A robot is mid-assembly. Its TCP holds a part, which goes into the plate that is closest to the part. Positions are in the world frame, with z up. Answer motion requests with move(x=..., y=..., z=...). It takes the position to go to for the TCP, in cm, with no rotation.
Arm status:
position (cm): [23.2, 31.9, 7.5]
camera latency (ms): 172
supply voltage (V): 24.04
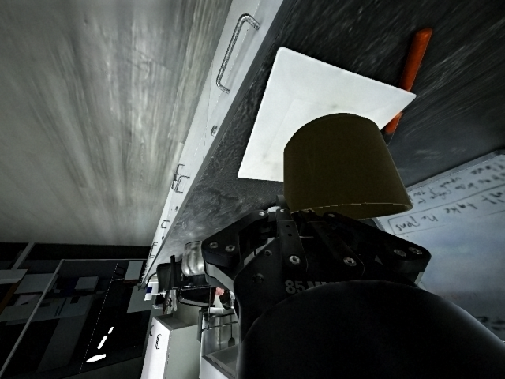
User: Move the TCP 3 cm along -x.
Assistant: move(x=20.2, y=31.9, z=7.5)
